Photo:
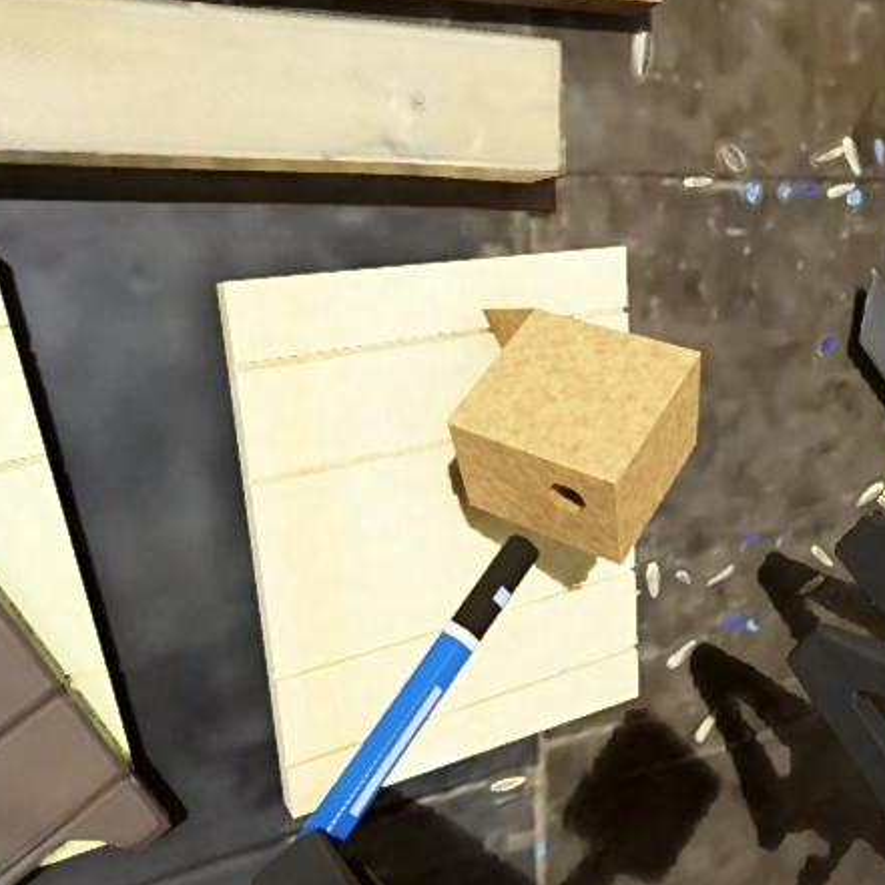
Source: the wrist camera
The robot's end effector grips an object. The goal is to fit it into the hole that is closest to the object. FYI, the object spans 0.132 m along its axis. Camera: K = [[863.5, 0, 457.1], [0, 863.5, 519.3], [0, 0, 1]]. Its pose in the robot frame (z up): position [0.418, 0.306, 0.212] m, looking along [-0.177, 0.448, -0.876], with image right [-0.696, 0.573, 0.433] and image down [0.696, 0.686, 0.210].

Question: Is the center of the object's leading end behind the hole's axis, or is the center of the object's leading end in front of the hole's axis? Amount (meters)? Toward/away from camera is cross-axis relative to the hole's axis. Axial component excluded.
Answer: 0.0033 m behind
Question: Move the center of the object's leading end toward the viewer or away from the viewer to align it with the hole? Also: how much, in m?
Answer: 0.0033 m toward
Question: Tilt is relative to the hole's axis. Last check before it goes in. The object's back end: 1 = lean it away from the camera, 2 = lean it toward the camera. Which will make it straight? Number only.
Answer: 2
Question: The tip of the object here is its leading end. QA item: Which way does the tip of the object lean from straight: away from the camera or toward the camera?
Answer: The tip leans 7° toward the camera.
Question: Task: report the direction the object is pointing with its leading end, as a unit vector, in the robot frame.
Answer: [-0.98, -0.07, -0.19]
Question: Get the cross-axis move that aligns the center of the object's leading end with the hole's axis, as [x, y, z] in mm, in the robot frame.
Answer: [-1.1, -0.5, 3.6]
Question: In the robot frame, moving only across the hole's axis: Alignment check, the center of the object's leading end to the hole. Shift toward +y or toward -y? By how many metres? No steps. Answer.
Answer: 0.0005 m -y
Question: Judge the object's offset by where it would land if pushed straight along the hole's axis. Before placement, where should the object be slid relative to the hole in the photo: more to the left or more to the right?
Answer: It should be slid more to the right.
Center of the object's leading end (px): [526, 541]
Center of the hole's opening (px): [566, 498]
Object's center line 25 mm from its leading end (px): [457, 641]
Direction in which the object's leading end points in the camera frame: [0.56, -0.77, 0.31]
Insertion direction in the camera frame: [0.54, -0.73, 0.43]
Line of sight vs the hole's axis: 60°
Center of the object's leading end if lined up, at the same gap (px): [538, 540]
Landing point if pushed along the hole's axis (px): [554, 500]
